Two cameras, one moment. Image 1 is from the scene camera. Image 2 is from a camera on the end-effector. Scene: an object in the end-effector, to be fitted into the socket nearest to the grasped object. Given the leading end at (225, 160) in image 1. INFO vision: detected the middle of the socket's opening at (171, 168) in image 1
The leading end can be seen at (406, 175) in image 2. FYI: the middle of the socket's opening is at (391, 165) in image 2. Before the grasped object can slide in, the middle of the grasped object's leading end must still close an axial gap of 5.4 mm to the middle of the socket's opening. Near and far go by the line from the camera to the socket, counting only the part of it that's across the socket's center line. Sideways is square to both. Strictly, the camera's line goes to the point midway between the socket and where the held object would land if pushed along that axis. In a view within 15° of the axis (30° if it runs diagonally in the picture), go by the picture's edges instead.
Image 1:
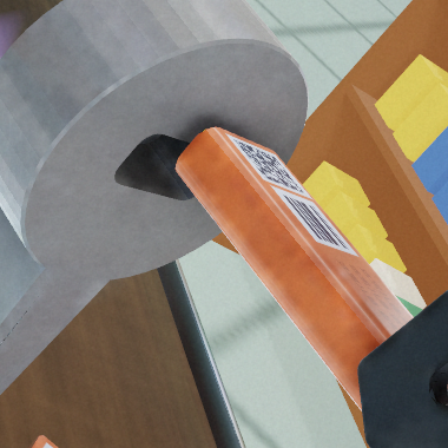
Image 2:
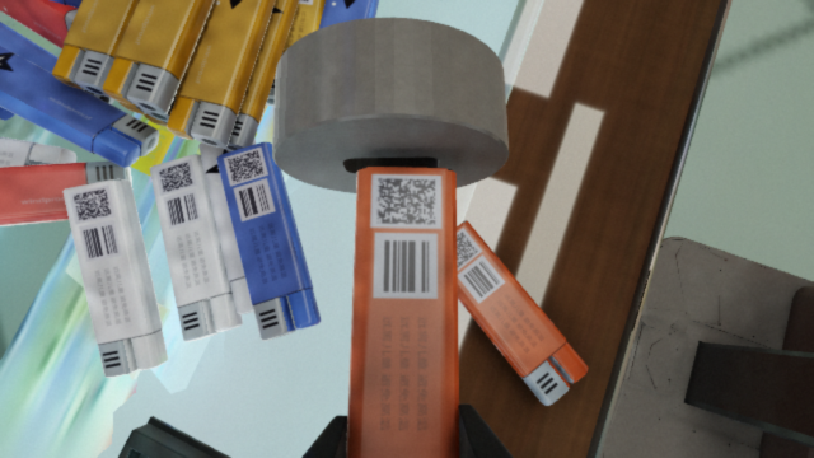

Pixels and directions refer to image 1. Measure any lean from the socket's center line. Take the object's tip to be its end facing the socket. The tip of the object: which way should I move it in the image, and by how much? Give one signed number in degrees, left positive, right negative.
-2°
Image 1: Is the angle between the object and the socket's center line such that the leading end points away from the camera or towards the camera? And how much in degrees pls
2° away
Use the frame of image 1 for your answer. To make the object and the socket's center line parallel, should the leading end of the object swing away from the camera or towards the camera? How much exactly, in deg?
2° towards
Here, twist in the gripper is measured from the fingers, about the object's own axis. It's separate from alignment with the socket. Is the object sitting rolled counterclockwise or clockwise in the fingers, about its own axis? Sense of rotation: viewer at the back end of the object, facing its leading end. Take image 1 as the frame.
Clockwise
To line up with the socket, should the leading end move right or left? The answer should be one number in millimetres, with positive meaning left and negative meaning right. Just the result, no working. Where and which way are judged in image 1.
9.4
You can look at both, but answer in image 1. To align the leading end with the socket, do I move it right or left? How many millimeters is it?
9.4 mm left
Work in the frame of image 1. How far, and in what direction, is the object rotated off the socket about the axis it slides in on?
3 degrees clockwise
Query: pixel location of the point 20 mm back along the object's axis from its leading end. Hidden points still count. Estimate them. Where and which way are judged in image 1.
(281, 229)
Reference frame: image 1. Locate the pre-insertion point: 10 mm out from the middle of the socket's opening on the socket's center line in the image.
(197, 203)
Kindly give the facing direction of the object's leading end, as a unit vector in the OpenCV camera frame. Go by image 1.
[-0.52, -0.64, 0.57]
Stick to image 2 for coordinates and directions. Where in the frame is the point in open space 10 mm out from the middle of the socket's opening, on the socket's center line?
(391, 200)
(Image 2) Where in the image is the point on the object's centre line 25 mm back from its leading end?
(405, 271)
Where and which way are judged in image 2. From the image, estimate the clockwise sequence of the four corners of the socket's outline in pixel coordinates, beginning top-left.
(340, 158), (440, 156), (437, 172), (347, 174)
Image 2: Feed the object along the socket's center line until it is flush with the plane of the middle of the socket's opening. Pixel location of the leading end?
(406, 155)
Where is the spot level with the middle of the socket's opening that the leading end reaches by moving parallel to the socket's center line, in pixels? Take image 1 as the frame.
(211, 141)
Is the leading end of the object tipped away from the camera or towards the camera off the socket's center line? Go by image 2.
Away
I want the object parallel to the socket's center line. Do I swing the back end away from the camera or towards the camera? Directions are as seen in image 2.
Away
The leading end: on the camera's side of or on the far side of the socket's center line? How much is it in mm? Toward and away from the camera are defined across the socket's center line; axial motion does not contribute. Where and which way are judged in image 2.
8.5 mm to the camera's side
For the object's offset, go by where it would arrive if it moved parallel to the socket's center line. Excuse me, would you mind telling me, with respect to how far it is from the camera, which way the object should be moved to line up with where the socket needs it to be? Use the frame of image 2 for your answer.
Farther from the camera
